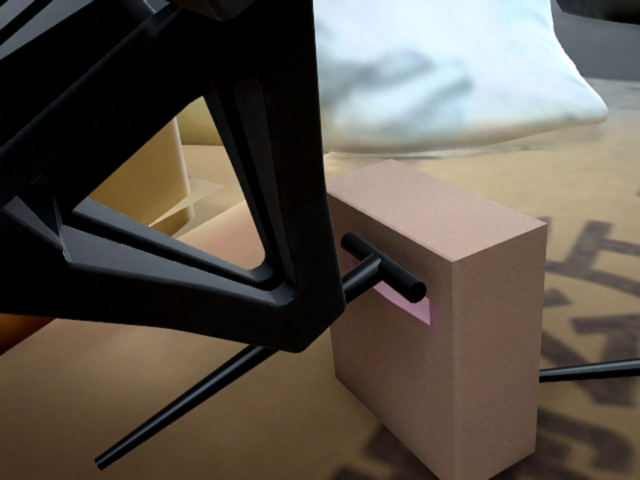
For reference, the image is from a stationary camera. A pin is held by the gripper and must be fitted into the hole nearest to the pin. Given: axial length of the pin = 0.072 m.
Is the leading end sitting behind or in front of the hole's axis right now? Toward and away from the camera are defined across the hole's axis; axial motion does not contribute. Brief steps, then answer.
Leading end at (389, 258), hole at (387, 284)
Gap along the axis ≈ 1.7 mm
Pushed straight in, it lands at (395, 256)
Its miss has a component of 17.3 px toward the viewer
Scale that way ≈ 2.17 px/mm
Offset = 17.3 / 2.17 = 8.0 mm
Final answer: In front

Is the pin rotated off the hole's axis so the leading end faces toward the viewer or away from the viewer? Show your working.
If it were straight, the pin would be seen about 61° from end-on
It's seen about 75° from end-on
Its back end leans 75 - 61 = 14° away from the viewer, so its leading end points toward the viewer
Final answer: Toward

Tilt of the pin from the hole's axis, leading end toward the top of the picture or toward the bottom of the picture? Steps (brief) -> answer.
Leading end at (389, 258)
50 mm back along its center line: (195, 396)
If it were straight, that would be at (170, 342)
The difference has a component of 60.4 px toward the bottom of the picture
At about 5.15 px/mm, that's 60.4 / 5.15 = 11.7 mm
Its back end leans asin(11.7 / 50) = 14° that way, so its leading end points toward the top of the picture
Final answer: Up

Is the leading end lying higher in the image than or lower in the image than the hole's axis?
Higher
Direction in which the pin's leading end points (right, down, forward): [0.81, -0.55, 0.20]
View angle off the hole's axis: 62 degrees
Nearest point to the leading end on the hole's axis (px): (381, 286)
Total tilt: 19 degrees
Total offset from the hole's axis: 9.5 mm
